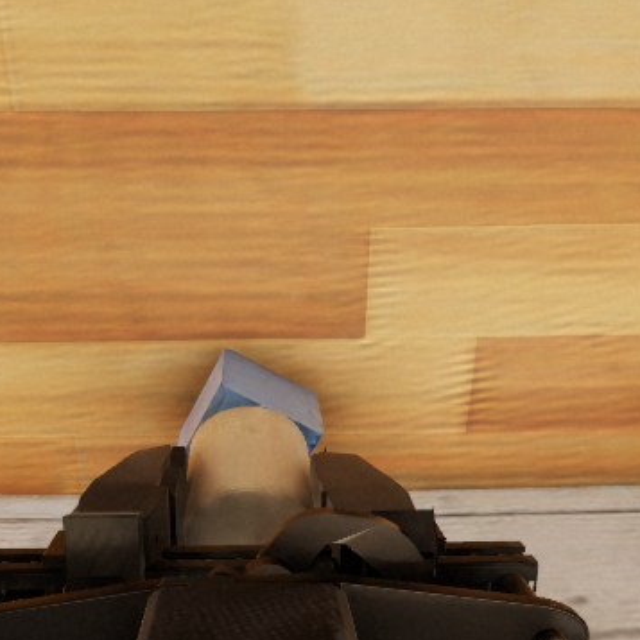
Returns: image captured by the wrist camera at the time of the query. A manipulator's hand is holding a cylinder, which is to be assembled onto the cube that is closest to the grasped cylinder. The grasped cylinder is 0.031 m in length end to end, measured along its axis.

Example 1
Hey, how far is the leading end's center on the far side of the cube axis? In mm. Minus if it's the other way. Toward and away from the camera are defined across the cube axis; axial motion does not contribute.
-4.8
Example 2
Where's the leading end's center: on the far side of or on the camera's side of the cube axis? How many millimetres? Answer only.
Camera's side, 4.8 mm
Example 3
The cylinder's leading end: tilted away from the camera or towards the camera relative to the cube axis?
Towards
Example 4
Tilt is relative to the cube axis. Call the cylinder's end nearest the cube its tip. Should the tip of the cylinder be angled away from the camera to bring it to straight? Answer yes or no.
yes
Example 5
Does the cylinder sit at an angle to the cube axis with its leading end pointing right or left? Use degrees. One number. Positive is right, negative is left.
-1
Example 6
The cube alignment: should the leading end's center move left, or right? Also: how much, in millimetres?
Left, 0.2 mm
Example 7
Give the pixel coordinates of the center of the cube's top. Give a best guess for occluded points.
(247, 456)
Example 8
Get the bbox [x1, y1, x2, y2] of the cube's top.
[172, 385, 325, 520]
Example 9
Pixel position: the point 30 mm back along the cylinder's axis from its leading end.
(249, 537)
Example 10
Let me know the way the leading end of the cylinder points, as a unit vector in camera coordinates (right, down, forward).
[-0.03, -0.61, 0.79]
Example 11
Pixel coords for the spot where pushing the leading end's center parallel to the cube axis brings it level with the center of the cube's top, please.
(248, 439)
